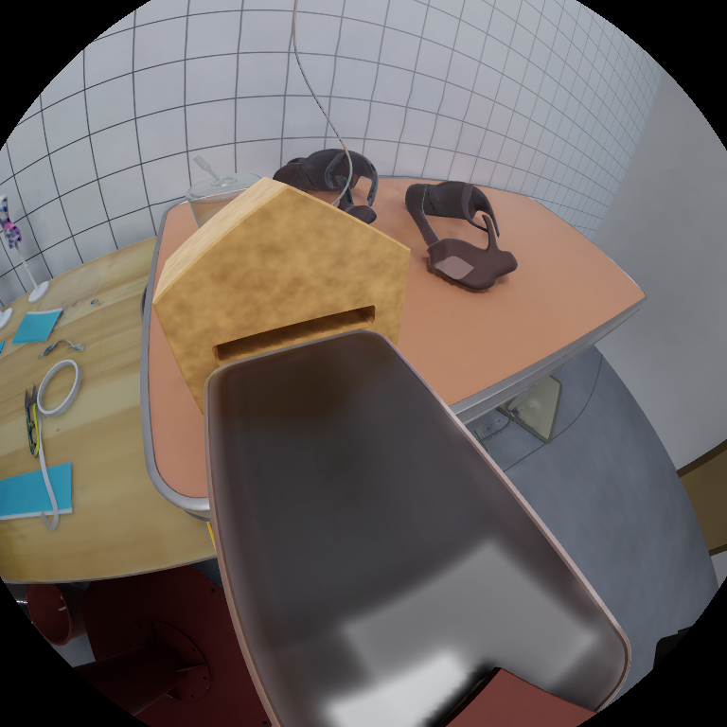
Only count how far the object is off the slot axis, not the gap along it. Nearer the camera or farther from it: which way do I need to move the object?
Nearer the camera.

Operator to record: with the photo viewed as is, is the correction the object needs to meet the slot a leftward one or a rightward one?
Rightward

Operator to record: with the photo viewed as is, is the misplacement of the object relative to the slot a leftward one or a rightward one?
Leftward

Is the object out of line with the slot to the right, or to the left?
left

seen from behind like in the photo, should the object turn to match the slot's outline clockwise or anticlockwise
clockwise

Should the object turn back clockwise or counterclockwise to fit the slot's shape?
clockwise

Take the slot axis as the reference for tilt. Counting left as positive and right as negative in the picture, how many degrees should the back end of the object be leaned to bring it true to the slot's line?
-3°

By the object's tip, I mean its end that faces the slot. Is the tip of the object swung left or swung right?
It's swung right.

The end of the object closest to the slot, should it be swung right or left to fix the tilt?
It should be swung left.

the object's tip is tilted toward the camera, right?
no

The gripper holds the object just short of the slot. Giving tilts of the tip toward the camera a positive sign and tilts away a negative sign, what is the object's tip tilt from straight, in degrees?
-5°
